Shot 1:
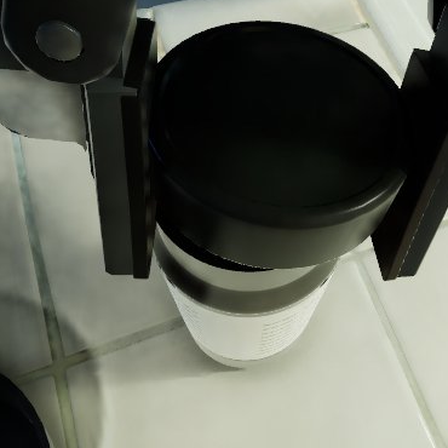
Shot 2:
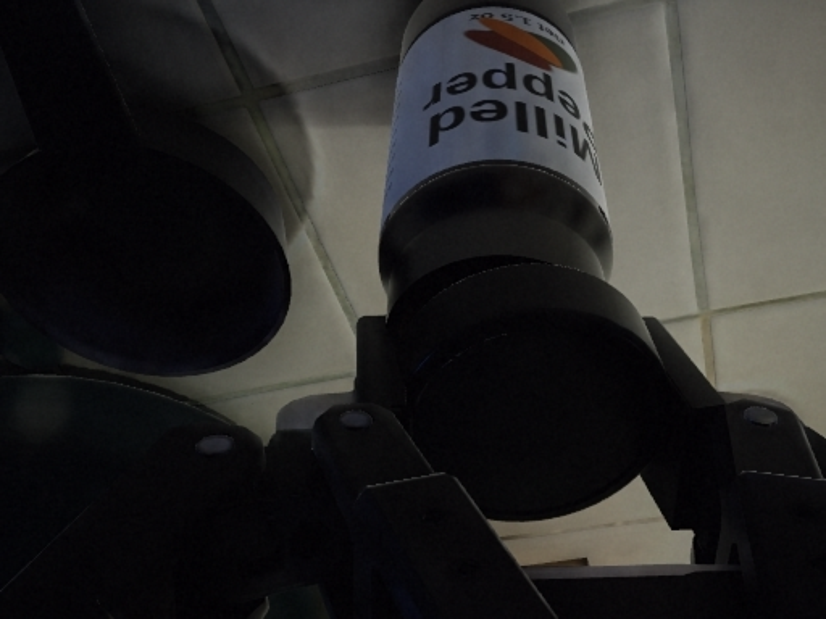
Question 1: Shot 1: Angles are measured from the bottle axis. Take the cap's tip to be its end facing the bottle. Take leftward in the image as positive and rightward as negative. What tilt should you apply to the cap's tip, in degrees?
-4.2°

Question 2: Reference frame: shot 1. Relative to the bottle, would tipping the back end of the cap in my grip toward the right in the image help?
No

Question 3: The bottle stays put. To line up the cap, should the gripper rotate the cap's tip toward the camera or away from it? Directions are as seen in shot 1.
Rotate the tip 9.2° away from the camera.

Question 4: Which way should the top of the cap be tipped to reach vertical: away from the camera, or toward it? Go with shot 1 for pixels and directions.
toward

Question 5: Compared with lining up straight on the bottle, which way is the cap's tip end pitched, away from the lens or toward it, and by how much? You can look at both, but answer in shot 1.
Toward the lens, 9.2°

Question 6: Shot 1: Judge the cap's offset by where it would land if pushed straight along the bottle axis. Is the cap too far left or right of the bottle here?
right
